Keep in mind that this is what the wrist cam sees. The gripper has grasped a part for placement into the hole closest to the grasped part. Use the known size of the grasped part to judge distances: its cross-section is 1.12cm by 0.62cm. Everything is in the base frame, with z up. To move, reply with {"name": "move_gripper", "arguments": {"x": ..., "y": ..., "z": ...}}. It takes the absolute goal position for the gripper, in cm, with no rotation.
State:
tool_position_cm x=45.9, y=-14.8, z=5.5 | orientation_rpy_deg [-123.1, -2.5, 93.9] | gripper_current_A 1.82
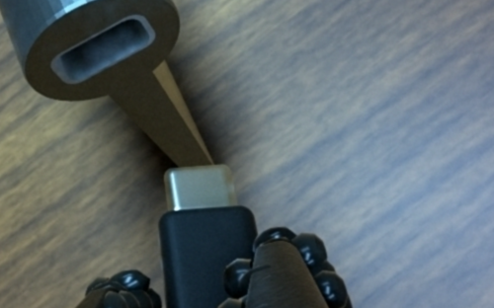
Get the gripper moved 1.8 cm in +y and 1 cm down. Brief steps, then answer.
Now at x=45.9, y=-14.8, z=5.5
Move by x=0.0, y=1.8, z=-1.0
x: 45.9 + 0.0 = 45.9
y: -14.8 + 1.8 = -13.0
z: 5.5 - 1.0 = 4.5
So: {"name": "move_gripper", "arguments": {"x": 45.9, "y": -13.0, "z": 4.5}}
